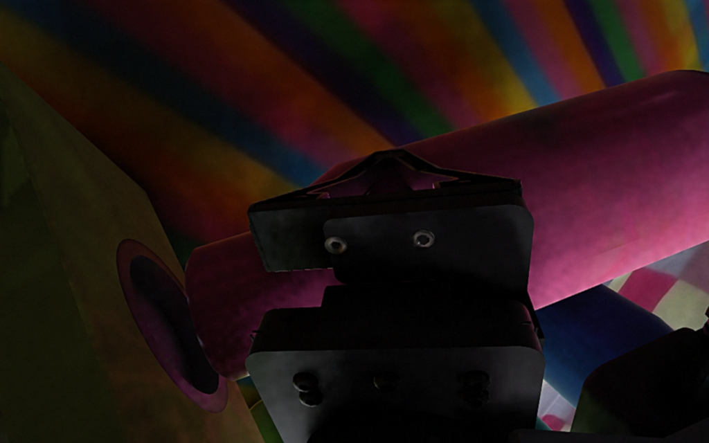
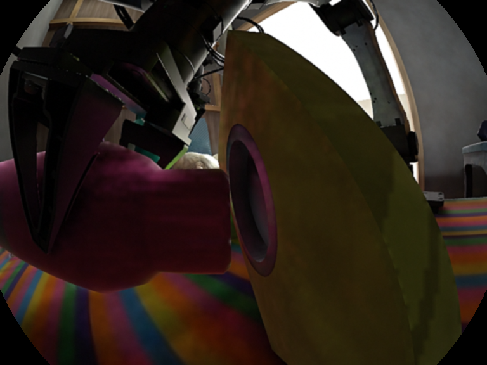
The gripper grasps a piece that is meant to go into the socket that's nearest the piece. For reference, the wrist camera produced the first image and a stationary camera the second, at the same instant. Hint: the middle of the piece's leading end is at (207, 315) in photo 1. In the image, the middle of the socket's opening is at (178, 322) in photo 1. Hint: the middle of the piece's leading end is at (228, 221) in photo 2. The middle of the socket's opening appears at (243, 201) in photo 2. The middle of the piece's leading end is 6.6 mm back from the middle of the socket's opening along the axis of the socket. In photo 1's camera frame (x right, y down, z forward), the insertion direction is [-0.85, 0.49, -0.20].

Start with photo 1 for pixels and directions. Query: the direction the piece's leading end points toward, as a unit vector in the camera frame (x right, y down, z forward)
[-0.94, 0.30, -0.18]

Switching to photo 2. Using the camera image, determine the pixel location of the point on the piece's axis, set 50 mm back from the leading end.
(146, 220)

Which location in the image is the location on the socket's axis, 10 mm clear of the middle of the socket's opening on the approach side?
(223, 205)

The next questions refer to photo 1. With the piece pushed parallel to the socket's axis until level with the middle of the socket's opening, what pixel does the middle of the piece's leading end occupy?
(193, 323)

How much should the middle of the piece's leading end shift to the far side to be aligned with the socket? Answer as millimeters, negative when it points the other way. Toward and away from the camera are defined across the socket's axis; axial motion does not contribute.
-18.2

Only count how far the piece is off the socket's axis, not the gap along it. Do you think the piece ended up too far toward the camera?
No

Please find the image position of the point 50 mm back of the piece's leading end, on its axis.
(316, 278)

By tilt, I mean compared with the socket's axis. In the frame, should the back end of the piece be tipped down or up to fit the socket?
up

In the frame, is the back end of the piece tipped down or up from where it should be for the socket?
down

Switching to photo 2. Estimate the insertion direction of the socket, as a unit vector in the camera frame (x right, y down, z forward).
[0.95, -0.16, 0.26]

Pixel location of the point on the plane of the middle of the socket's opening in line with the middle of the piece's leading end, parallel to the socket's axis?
(239, 218)

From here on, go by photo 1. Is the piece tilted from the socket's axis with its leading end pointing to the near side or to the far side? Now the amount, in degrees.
Far side, 1°

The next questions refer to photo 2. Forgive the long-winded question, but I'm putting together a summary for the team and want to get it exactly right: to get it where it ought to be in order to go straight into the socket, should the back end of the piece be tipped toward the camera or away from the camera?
Toward

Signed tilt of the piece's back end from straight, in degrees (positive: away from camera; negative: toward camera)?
+7°
